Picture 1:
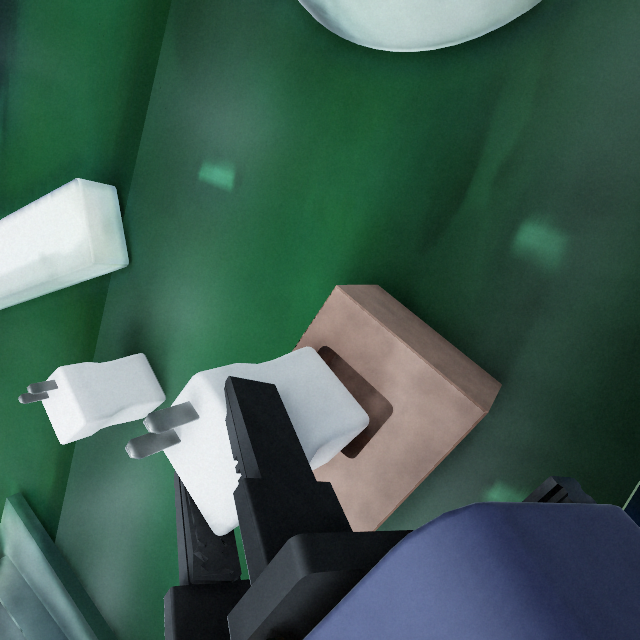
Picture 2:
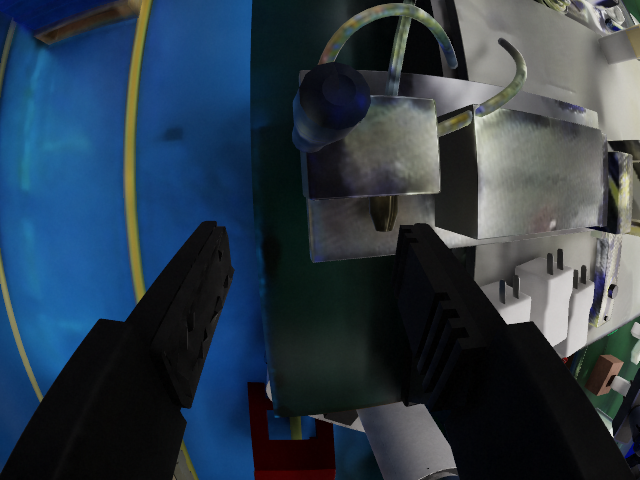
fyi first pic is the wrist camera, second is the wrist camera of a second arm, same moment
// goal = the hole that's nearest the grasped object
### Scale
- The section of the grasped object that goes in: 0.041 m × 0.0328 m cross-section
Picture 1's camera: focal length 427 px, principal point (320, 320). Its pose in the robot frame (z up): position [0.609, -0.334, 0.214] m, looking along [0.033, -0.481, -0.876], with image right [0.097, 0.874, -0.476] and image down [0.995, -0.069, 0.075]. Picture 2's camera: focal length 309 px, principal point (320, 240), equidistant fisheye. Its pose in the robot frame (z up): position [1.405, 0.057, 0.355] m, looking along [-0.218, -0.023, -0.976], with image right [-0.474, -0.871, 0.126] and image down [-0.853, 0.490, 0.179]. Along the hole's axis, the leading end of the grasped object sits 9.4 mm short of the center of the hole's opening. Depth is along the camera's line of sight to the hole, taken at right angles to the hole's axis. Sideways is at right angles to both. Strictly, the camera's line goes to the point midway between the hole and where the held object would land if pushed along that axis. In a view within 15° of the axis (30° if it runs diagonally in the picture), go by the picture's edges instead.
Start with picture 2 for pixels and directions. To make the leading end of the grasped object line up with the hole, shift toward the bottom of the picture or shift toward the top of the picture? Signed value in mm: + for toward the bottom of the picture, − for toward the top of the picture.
3.0
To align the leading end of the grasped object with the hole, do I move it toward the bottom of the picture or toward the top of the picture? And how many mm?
Down, 3.0 mm
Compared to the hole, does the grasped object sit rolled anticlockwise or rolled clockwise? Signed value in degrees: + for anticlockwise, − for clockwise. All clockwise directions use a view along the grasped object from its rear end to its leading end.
-7.2
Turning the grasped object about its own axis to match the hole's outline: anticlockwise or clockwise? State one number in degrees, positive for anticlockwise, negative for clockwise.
7.2
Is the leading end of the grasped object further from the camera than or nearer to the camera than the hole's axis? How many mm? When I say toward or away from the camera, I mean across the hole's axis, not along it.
Further, 3.6 mm
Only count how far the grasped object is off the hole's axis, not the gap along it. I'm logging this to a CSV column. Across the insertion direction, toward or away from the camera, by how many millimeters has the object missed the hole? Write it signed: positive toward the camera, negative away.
-3.6
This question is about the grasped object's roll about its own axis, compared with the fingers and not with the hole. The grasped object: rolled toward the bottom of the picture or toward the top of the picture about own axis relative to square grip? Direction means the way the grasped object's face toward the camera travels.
Up
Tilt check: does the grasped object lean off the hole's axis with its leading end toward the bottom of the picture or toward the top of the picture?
Down
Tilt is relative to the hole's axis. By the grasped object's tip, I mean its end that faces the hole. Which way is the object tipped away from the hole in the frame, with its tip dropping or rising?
dropping
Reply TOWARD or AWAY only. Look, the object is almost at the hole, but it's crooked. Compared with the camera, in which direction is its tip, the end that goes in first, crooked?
TOWARD
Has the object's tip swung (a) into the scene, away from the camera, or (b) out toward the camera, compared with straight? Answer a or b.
b
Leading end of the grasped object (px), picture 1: (318, 403)
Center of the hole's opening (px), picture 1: (337, 401)
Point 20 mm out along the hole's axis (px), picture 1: (315, 414)
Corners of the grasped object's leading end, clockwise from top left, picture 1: (310, 342), (374, 419), (325, 464), (270, 389)
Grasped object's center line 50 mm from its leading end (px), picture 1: (236, 441)
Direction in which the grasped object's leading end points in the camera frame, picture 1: [0.53, -0.08, 0.85]
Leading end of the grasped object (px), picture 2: (614, 381)
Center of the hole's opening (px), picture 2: (611, 380)
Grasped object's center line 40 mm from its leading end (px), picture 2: (625, 387)
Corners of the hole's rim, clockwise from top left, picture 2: (611, 375), (616, 374), (610, 385), (605, 387)
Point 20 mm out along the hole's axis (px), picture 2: (616, 384)
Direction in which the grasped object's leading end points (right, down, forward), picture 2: [-0.18, -0.15, 0.97]
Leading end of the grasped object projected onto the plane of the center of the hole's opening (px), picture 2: (611, 380)
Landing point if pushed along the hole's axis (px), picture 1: (328, 398)
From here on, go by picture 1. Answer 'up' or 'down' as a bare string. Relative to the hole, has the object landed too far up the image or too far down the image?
up
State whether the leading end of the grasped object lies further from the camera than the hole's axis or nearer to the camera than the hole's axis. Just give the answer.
Further
